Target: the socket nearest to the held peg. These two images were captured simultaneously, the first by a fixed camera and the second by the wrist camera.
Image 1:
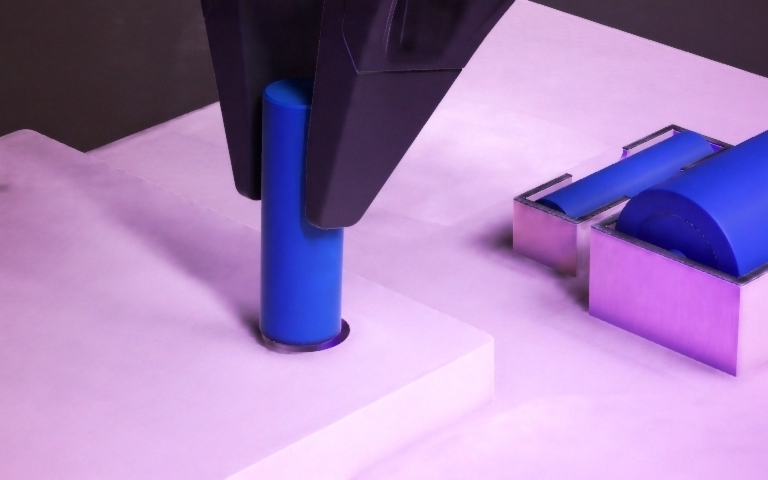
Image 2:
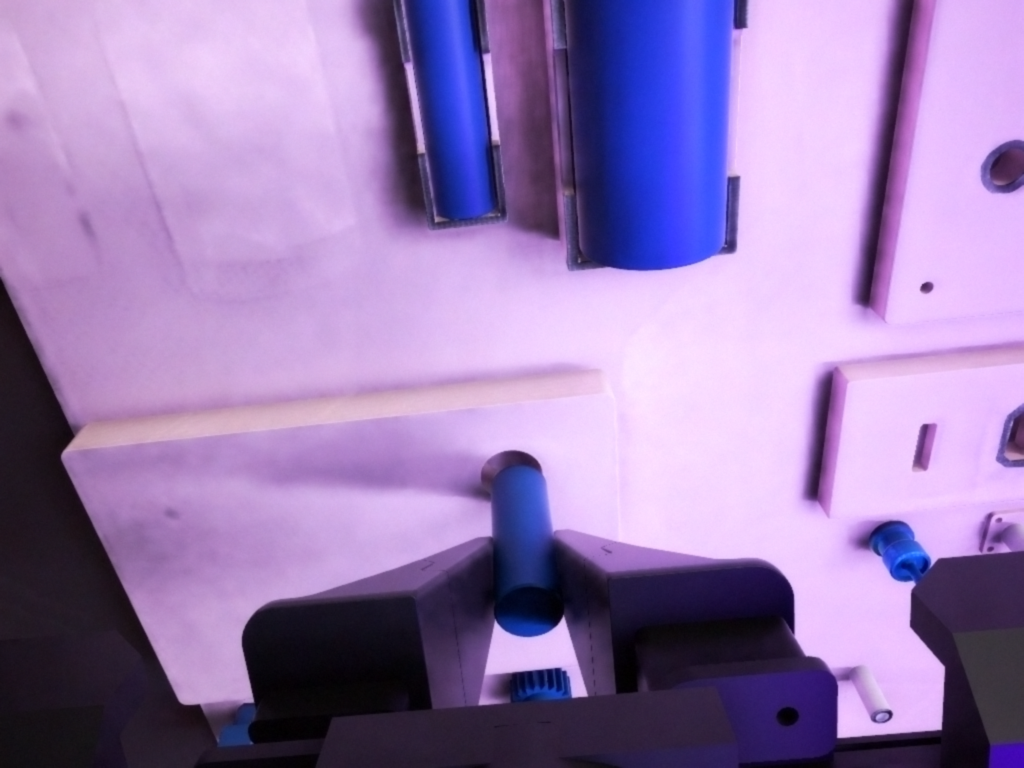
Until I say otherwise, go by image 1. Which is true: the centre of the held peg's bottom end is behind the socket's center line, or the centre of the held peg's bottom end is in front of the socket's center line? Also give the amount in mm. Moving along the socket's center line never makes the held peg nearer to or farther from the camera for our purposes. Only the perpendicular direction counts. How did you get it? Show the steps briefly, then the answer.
Image 1: leading end at (300, 330), socket at (305, 330)
Image 2: leading end at (518, 487), socket at (511, 475)
Let g be the gap along the axis, d the offset away from image 1's camera, and s the offset to the right in image 1
s ≈ -1.0 mm
In image 1 it looks 0.1 mm out along the axis: 0.88 g + 0.47 d = 0.1
In image 2 it looks 3.4 mm out along the axis: 0.6 g - 0.51 d - 0.61 s = 3.4
Solving: g = 1.9 mm, d = -3.3 mm
=> in front, 3.3 mm
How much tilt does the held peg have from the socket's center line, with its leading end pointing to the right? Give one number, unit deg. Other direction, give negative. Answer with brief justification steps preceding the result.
Leading end at (300, 330)
30 mm back along its center line: (303, 187)
If it were straight, that would be at (295, 190)
The difference has a component of 8.4 px to the right
At about 5.28 px/mm, that's 8.4 / 5.28 = 1.6 mm
Its back end leans asin(1.6 / 30) = 3° that way, so its leading end points to the left
=> -3
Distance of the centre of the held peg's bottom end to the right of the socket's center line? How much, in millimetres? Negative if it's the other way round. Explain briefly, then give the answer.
Leading end at (300, 330), socket at (305, 330)
Gap along the axis ≈ 1.8 mm
Pushed straight in, it lands at (300, 338)
Its miss has a component of 5.3 px to the left
Scale that way ≈ 5.12 px/mm
Offset = 5.3 / 5.12 = 1.0 mm
=> -1.0
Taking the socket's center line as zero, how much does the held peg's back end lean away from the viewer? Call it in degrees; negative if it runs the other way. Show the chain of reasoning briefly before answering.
Leading end at (300, 330)
30 mm back along its center line: (303, 187)
If it were straight, that would be at (295, 190)
The difference has a component of 2.8 px away from the viewer
At about 2.24 px/mm, that's 2.8 / 2.24 = 1.2 mm
Its back end leans asin(1.2 / 30) = 2° that way, so its leading end points toward the viewer
=> 2
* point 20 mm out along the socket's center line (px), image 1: (302, 238)
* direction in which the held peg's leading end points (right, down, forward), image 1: [-0.03, 0.91, 0.40]
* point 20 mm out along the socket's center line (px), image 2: (514, 522)
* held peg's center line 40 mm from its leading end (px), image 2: (526, 583)
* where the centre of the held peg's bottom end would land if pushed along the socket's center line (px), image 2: (518, 483)
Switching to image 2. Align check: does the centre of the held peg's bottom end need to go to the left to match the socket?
yes
